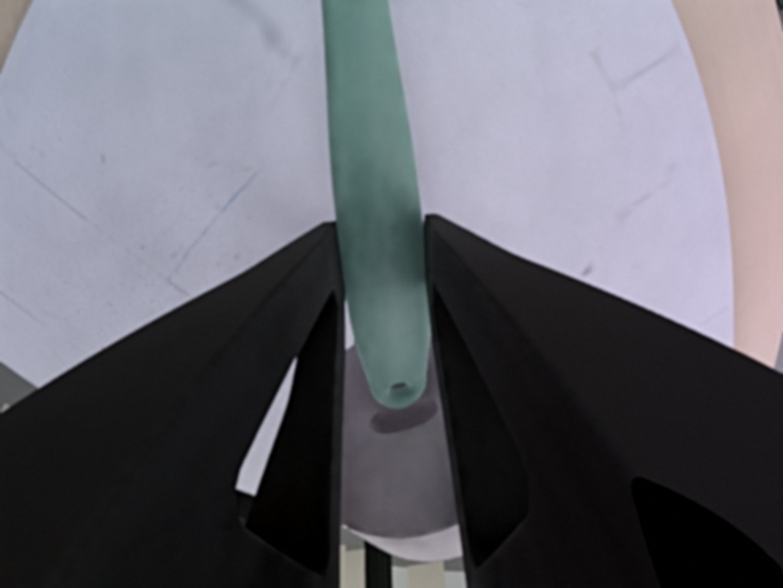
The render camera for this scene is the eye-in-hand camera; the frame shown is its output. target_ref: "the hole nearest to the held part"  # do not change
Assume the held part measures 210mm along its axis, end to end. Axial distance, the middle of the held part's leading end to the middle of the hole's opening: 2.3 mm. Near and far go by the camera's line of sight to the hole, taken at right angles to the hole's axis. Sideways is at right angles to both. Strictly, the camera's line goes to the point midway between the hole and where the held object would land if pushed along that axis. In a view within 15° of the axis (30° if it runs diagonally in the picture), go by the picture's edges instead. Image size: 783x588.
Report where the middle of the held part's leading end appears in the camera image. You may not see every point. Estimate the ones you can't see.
[400, 405]

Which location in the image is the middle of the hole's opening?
[403, 416]

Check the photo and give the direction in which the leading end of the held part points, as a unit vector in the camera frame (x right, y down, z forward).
[0.09, 0.85, 0.52]

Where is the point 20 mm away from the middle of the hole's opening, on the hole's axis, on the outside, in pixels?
[383, 376]

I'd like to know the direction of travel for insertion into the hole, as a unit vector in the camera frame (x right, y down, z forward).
[0.26, 0.71, 0.66]

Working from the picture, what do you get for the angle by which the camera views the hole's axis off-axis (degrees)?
32 deg

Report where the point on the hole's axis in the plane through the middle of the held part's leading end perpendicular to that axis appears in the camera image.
[401, 412]

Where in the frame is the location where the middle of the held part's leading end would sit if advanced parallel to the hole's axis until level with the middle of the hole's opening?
[402, 409]

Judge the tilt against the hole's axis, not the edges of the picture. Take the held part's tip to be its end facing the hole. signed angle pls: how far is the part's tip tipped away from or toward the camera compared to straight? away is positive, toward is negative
-7°

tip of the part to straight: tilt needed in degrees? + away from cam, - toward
+7°

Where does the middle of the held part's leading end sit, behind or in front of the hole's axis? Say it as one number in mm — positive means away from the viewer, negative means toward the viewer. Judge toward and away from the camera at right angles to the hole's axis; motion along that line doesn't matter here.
+2

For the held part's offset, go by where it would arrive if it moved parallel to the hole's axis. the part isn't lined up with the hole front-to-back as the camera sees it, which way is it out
back, away from the camera

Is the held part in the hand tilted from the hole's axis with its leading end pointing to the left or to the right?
left

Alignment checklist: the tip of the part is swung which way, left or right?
left
